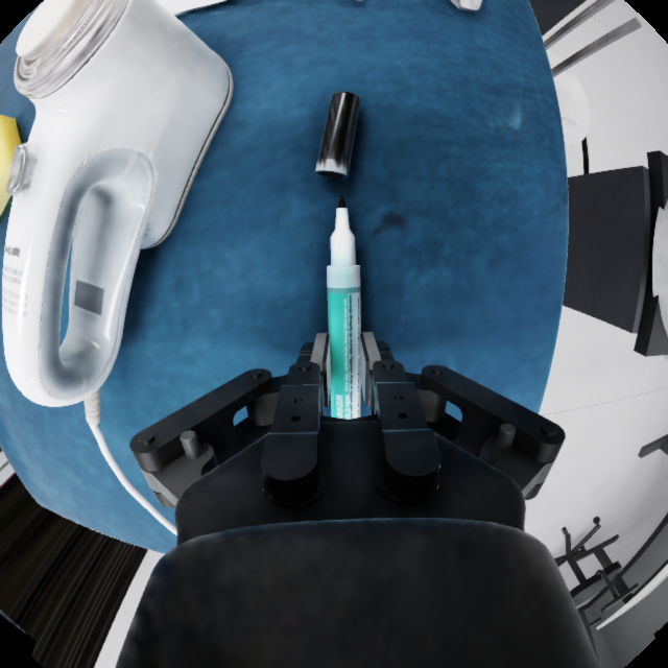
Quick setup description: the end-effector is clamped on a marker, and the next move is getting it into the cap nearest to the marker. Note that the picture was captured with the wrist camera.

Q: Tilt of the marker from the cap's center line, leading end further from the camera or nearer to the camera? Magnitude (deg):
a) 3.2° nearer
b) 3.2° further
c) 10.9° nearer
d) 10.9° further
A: b
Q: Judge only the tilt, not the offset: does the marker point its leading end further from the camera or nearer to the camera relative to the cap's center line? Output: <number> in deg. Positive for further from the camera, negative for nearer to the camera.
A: 3.2
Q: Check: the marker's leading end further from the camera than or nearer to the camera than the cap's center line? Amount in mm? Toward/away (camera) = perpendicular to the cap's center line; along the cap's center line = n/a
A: Hard to tell from this view: somewhere between 8 mm nearer and 3 mm further. A closer look or another angle would help.
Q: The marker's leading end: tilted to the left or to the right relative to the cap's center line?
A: Left
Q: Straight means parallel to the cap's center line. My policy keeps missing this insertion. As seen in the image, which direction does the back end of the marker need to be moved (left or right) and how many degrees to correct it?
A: Left, 10.7 degrees
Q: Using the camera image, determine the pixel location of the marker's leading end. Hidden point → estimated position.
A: (341, 196)
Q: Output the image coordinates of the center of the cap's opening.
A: (331, 174)
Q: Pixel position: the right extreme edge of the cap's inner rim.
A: (344, 177)
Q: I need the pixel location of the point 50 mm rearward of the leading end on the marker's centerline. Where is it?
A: (343, 298)
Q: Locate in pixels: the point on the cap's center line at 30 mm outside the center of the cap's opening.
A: (321, 234)
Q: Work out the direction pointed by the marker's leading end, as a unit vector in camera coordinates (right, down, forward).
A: [-0.03, -0.97, -0.25]
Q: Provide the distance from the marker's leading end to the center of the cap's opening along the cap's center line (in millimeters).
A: 10 mm
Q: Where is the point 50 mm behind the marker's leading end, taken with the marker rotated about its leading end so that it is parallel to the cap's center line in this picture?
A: (324, 296)
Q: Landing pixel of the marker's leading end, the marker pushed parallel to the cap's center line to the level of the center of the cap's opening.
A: (344, 177)
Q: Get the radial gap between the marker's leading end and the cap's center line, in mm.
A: 7 mm
